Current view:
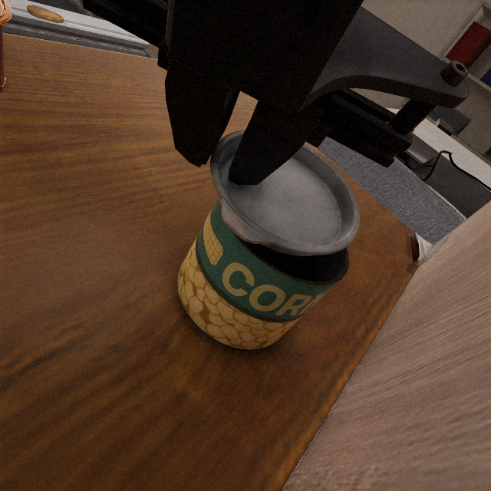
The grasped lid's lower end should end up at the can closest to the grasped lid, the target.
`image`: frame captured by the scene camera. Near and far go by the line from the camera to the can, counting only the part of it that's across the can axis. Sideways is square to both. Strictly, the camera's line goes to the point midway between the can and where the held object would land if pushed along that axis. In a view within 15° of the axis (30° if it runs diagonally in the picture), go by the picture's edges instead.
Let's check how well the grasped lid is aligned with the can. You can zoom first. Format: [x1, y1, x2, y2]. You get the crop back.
[90, 60, 380, 350]
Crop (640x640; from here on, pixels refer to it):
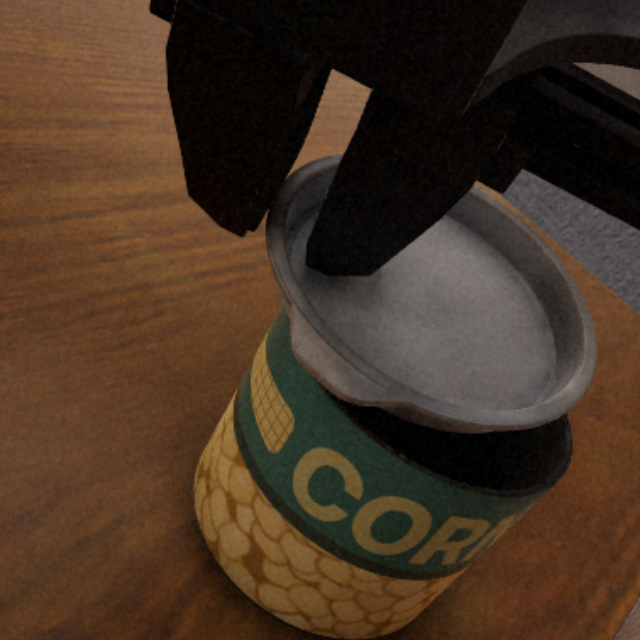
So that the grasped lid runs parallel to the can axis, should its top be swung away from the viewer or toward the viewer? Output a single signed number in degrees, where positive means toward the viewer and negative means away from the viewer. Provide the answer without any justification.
-10.7
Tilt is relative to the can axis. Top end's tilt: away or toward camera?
toward
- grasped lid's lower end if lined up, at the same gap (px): x=460, y=332
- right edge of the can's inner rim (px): x=565, y=455
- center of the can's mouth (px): x=437, y=363
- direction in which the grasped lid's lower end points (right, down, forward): [-0.37, 0.56, 0.74]
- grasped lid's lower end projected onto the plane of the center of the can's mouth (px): x=399, y=336
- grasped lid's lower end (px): x=422, y=304
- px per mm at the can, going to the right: 5.0
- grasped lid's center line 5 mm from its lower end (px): x=434, y=286
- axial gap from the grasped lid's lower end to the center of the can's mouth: 9 mm
